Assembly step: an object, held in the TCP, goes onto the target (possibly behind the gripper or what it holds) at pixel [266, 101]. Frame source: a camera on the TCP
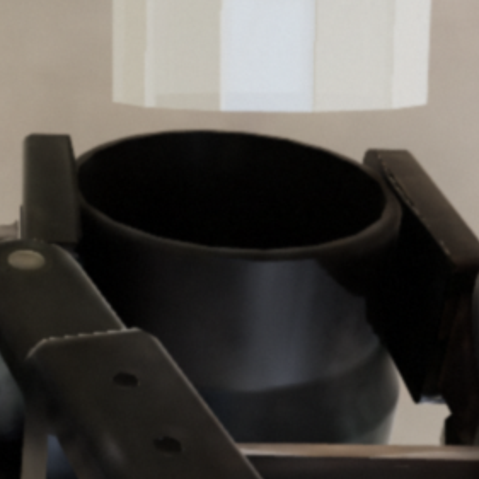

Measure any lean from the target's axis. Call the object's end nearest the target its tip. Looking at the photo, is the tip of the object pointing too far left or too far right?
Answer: It's pointing too far right.
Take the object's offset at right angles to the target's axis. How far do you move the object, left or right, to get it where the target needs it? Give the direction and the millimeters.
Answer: 5 mm right
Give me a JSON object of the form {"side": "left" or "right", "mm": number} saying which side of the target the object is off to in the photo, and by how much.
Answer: {"side": "left", "mm": 5}
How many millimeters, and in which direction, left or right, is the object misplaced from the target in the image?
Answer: 5 mm, left
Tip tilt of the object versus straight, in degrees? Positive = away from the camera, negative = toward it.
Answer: -14.1°
